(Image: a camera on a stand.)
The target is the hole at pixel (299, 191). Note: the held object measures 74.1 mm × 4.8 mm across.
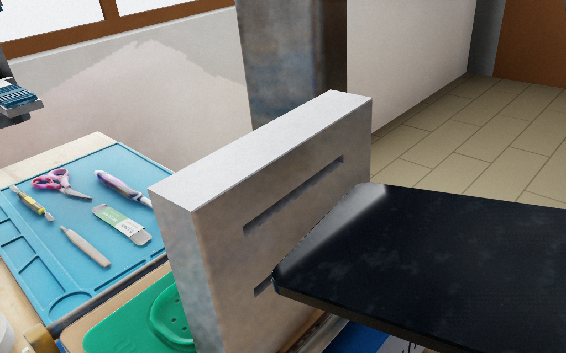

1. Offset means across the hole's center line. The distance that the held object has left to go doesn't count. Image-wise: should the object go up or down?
Up
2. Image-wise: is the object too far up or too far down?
Too far down
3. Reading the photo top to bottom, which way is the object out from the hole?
Toward the bottom
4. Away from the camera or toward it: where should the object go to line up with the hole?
Away from it
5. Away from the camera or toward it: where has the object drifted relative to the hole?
Toward it
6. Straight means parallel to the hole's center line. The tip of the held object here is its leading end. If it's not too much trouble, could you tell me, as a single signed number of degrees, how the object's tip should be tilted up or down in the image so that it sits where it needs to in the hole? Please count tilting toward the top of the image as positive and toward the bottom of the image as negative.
+10°
